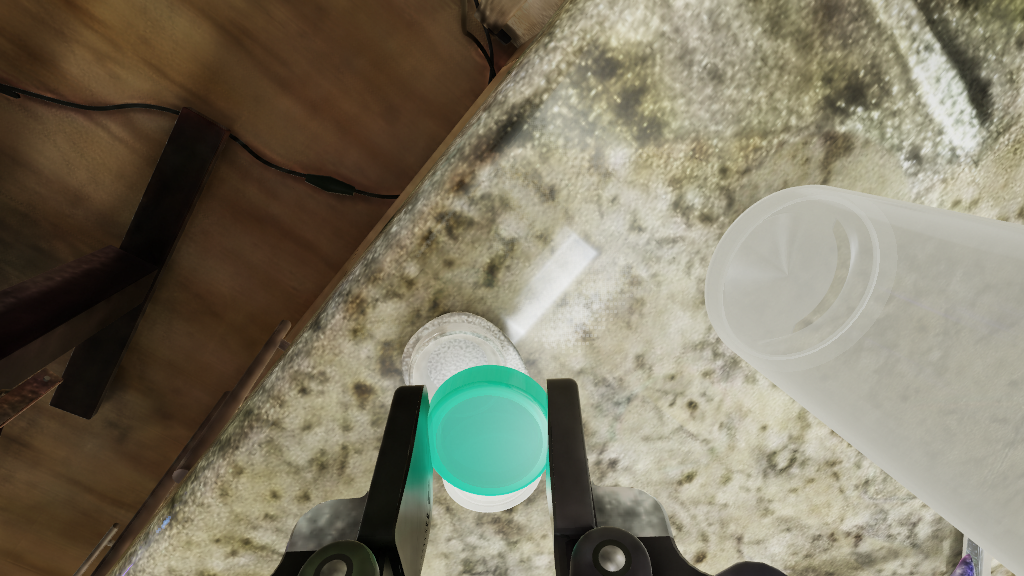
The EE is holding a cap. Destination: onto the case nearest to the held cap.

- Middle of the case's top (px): (458, 375)
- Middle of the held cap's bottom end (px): (491, 422)
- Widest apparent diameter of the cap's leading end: 128 px
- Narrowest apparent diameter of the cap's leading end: 112 px
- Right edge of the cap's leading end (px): (555, 416)
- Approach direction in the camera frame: [-0.15, -0.33, 0.93]
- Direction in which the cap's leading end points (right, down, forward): [0.01, -0.30, 0.96]
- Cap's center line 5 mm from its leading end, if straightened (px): (493, 434)
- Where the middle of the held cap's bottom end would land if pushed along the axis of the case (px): (482, 377)
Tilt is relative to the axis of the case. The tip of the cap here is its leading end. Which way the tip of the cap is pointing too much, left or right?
It points too much to the right.
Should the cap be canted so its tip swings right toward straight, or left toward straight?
Left
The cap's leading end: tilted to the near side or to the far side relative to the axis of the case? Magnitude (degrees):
Far side, 3°
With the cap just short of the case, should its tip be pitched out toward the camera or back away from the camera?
Out toward the camera
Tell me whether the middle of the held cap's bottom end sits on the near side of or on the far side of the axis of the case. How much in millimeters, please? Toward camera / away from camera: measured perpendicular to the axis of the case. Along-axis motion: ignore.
Far side, 1.7 mm
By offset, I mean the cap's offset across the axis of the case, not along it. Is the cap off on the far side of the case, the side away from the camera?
Yes
